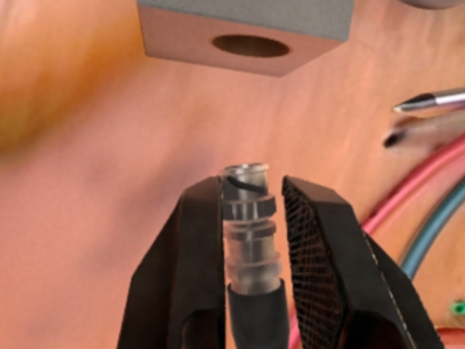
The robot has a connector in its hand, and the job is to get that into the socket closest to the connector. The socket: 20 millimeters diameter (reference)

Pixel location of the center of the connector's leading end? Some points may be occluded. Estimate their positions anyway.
(242, 166)
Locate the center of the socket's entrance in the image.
(250, 47)
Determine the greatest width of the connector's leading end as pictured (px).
52
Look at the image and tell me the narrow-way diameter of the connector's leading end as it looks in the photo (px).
4
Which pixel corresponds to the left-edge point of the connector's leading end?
(216, 169)
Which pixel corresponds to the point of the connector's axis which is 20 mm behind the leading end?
(250, 243)
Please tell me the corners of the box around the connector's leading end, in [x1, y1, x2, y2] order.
[216, 162, 268, 170]
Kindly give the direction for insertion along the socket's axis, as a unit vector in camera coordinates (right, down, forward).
[0.13, -0.99, -0.10]
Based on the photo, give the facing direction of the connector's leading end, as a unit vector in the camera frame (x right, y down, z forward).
[-0.12, -0.98, -0.14]
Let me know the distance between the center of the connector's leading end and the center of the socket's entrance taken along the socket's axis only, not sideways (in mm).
30.3
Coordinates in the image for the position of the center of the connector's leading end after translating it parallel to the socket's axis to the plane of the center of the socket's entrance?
(258, 41)
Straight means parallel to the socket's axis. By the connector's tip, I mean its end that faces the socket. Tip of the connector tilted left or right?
Left
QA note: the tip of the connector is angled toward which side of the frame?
Left
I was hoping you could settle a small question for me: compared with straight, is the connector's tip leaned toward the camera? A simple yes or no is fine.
Yes
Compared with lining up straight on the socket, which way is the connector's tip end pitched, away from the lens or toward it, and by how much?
Toward the lens, 3°
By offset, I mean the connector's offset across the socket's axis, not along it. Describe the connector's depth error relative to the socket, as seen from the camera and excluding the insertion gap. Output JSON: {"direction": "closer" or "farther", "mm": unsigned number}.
{"direction": "closer", "mm": 5.6}
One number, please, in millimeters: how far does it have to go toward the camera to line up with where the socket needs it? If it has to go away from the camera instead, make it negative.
-5.6 mm
